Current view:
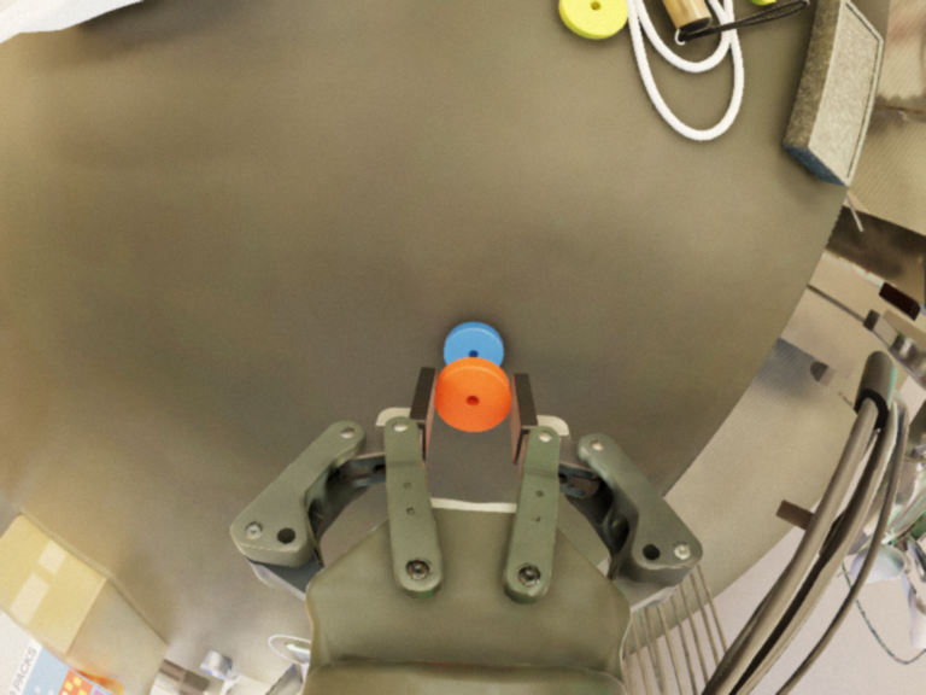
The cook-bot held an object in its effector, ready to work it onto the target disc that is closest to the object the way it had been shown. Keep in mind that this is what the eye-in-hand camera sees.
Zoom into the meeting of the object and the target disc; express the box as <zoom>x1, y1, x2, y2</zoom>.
<zoom>350, 230, 580, 460</zoom>
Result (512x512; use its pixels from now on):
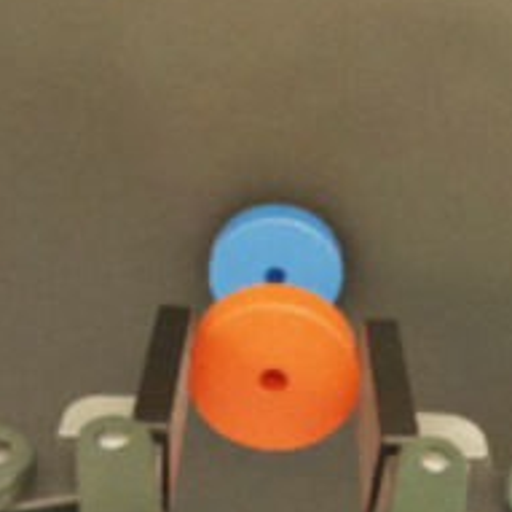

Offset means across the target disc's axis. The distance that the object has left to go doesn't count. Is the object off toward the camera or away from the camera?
toward the camera

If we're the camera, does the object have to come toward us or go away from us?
away from us

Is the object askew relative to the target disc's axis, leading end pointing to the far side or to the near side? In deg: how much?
1.6° to the far side
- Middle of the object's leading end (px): (274, 355)
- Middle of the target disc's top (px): (275, 278)
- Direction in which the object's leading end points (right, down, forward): [0.03, -0.44, 0.90]
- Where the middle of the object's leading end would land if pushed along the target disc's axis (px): (276, 244)
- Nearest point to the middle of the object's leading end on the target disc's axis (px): (273, 393)
